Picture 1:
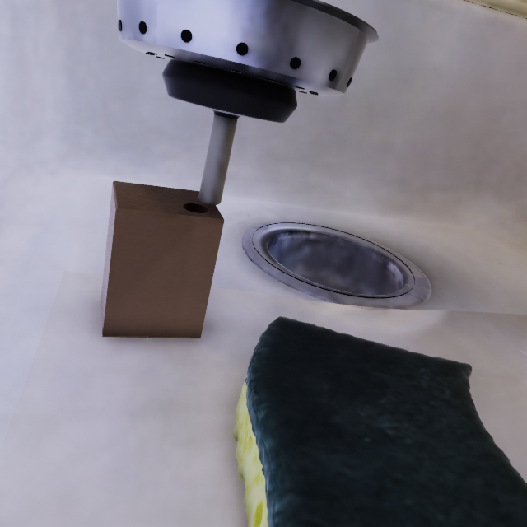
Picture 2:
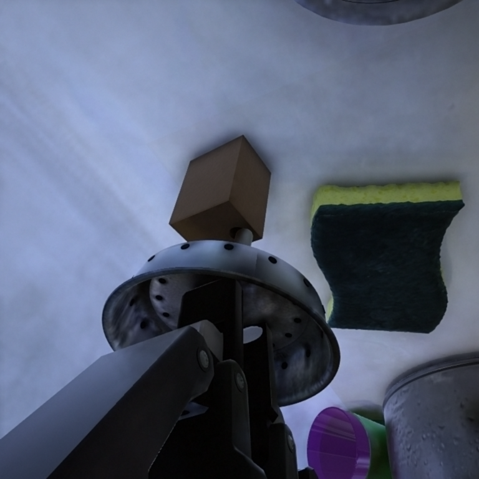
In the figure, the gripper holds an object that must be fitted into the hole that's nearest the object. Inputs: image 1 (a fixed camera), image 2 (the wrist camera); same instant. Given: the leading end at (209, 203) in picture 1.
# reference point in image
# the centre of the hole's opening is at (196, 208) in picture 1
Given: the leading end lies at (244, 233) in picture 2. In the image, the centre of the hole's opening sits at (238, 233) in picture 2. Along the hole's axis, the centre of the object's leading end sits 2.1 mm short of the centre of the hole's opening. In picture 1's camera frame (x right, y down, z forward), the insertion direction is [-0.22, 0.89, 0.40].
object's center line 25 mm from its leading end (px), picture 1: (223, 129)
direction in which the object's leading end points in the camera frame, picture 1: [-0.22, 0.93, 0.30]
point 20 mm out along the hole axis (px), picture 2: (232, 268)
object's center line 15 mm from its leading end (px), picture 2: (239, 256)
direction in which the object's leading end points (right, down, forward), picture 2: [0.16, -0.67, 0.73]
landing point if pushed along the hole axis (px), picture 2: (245, 230)
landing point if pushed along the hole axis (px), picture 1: (208, 208)

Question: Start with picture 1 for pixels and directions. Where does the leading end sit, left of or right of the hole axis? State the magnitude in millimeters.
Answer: 4 mm right

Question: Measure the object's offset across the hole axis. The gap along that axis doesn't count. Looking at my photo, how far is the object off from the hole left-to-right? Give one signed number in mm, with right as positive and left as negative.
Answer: +4 mm

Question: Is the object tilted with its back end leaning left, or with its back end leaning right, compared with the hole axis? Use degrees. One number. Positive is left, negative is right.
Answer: 0

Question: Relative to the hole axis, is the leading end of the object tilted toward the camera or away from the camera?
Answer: toward

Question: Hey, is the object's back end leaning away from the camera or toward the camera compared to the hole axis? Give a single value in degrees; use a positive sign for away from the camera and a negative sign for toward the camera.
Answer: 6
